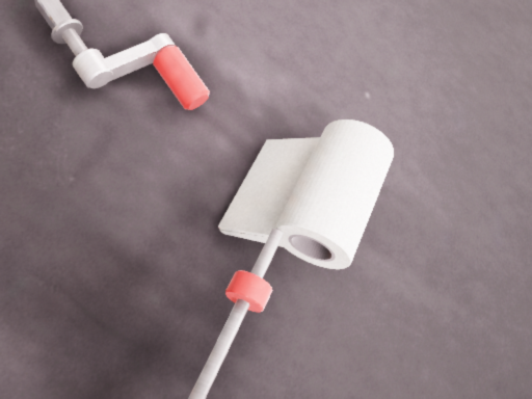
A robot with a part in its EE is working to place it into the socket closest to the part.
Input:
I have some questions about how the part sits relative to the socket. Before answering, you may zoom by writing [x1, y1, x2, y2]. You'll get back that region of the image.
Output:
[180, 140, 410, 370]
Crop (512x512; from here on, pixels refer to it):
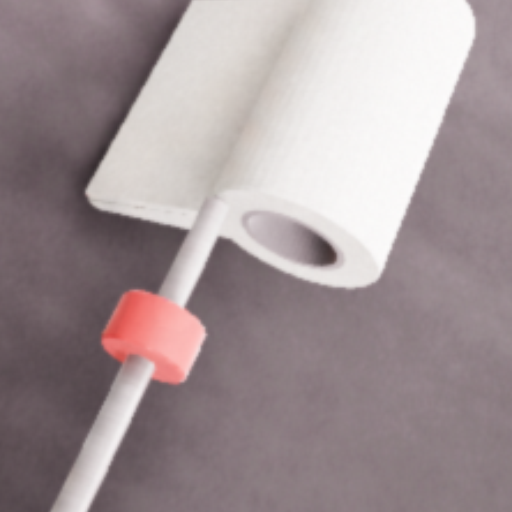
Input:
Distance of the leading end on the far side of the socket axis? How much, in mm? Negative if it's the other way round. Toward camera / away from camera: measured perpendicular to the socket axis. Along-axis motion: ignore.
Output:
-8
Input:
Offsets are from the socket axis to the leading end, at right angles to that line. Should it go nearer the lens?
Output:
No
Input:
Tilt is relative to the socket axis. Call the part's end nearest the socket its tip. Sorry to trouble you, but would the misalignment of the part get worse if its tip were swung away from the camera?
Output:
Yes
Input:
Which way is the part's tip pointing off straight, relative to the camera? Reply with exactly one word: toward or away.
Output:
away
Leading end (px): (219,200)
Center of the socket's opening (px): (292,240)
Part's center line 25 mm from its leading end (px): (153,337)
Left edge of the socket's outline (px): (248,220)
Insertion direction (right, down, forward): [0.42, -0.80, 0.42]
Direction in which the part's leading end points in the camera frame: [0.41, -0.79, 0.46]
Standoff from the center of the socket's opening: 2 mm
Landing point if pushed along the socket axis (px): (225,188)
